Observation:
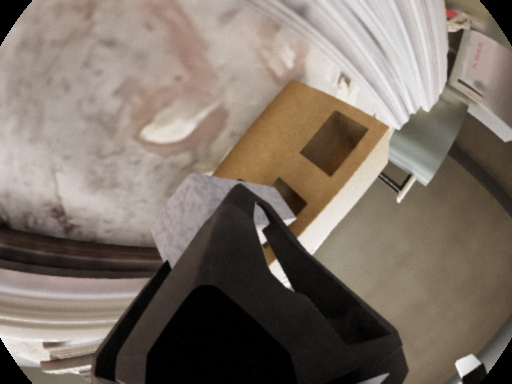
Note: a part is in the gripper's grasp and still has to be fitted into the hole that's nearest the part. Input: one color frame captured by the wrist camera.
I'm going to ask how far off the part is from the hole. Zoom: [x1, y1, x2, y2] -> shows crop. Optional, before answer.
[160, 110, 350, 300]
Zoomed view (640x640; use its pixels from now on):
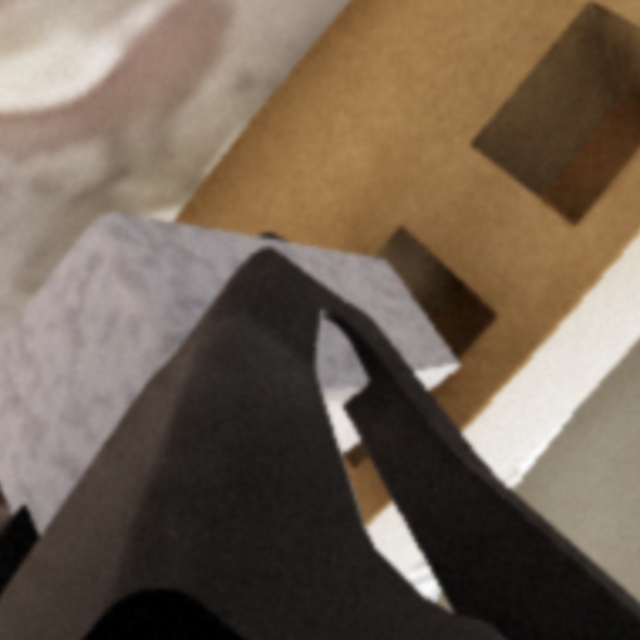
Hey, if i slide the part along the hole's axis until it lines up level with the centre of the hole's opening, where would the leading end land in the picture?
(370,372)
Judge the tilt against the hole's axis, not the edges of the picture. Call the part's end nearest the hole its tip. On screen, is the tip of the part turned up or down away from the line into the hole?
up
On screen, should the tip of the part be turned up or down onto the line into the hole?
down
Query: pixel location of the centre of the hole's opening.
(379,345)
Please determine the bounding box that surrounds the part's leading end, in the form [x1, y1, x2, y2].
[262, 259, 463, 468]
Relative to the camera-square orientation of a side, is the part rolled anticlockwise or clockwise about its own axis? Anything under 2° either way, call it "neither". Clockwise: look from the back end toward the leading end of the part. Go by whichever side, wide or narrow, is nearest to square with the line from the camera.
anticlockwise
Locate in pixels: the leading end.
(355,367)
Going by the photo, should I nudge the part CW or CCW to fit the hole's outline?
Nudge it 11.7° CCW.
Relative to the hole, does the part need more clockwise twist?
No.
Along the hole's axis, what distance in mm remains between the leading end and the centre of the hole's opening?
5.2 mm
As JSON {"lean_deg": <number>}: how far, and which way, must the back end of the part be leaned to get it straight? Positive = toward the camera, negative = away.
{"lean_deg": -5.9}
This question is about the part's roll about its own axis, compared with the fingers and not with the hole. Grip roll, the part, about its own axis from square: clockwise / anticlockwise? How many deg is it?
clockwise, 0.1°
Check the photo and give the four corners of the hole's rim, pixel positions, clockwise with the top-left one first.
(401,224), (498,315), (354,469), (276,369)
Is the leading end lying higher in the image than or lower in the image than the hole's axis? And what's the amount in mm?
lower, 4.6 mm
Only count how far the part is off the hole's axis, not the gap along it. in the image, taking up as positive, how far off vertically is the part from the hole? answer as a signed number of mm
-4.6 mm
